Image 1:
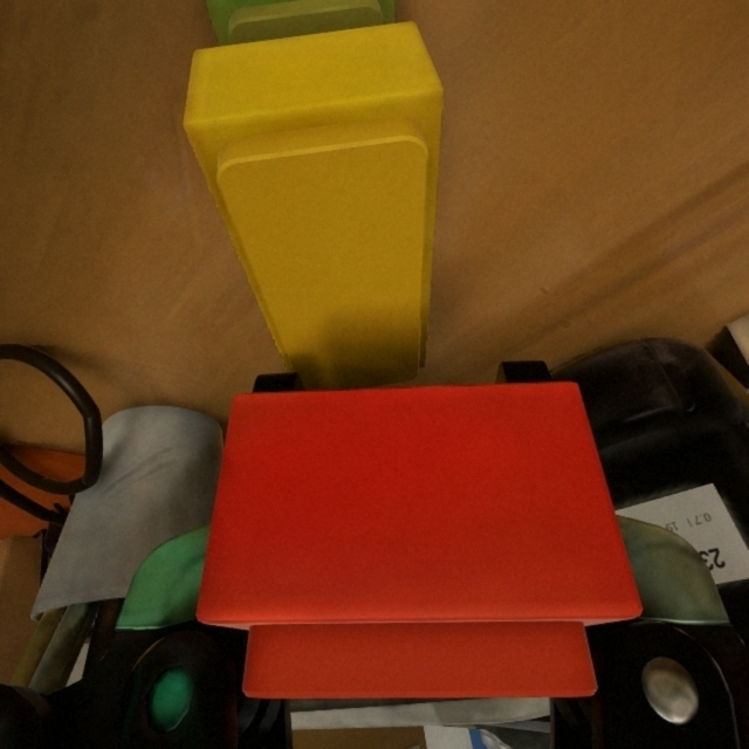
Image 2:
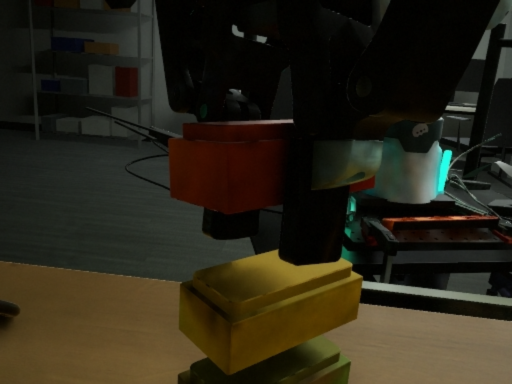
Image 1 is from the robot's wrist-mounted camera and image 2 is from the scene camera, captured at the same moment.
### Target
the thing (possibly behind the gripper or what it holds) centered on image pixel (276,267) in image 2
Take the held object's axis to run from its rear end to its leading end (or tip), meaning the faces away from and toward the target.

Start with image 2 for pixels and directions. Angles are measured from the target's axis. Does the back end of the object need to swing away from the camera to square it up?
No
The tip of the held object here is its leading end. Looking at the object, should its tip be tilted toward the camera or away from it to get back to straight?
away
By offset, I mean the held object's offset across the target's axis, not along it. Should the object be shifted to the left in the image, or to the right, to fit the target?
It should be shifted to the right.
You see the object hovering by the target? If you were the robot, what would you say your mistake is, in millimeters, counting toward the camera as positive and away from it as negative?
+8.3 mm
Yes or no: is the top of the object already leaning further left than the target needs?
yes
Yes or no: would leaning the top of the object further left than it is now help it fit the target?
no
